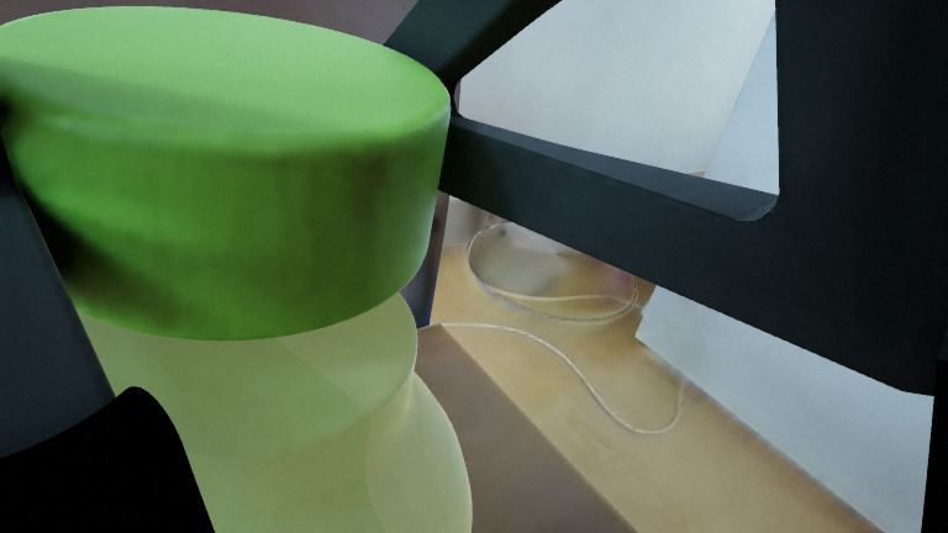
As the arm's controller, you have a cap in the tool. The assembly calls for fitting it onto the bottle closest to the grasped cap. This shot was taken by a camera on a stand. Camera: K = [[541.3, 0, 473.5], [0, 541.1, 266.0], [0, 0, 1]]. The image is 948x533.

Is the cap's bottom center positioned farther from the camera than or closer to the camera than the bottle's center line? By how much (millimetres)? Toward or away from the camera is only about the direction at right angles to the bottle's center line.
12.3 mm farther

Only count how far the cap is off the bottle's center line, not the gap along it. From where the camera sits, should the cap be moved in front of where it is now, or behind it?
in front

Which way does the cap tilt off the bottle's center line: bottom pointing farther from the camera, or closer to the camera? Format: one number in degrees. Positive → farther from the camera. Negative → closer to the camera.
2

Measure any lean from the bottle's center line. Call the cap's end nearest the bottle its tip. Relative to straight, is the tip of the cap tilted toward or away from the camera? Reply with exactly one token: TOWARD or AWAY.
AWAY

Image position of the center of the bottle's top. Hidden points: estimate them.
[254, 322]

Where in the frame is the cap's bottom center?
[251, 223]

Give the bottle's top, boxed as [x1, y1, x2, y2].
[48, 239, 417, 460]

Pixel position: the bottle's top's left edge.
[51, 336]

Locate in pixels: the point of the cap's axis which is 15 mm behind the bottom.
[246, 116]

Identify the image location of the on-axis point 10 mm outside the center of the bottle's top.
[251, 254]

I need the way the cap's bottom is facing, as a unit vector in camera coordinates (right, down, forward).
[-0.19, 0.82, 0.54]

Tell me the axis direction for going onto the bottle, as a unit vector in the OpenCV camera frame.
[-0.18, 0.84, 0.52]

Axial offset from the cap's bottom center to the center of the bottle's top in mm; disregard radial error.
7.3 mm

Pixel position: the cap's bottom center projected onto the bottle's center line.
[252, 273]

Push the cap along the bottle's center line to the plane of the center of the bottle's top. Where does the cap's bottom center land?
[252, 268]
